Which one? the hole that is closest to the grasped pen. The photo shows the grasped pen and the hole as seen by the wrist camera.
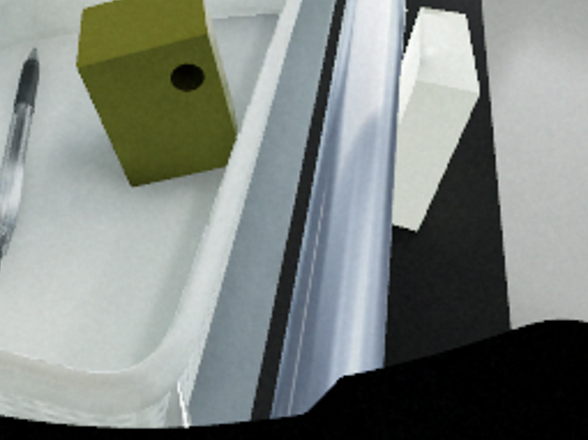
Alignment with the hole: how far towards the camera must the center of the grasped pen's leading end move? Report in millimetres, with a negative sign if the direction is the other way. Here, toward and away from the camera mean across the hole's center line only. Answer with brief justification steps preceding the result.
Leading end at x=175, y=385, hole at x=187, y=77
Gap along the axis ≈ 116.0 mm
Pushed straight in, it lands at x=159, y=63
Its miss has a component of 16.4 px closer to the camera
Scale that way ≈ 2.42 px/mm
Offset = 16.4 / 2.42 = 6.8 mm
Answer: -6.8
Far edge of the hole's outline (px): x=188, y=91
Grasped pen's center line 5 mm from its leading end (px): x=176, y=408
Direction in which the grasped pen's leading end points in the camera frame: [-0.02, -0.69, 0.72]
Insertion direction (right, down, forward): [-0.02, -0.69, 0.73]
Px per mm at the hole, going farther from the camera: 2.4
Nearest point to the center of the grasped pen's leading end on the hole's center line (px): x=219, y=398
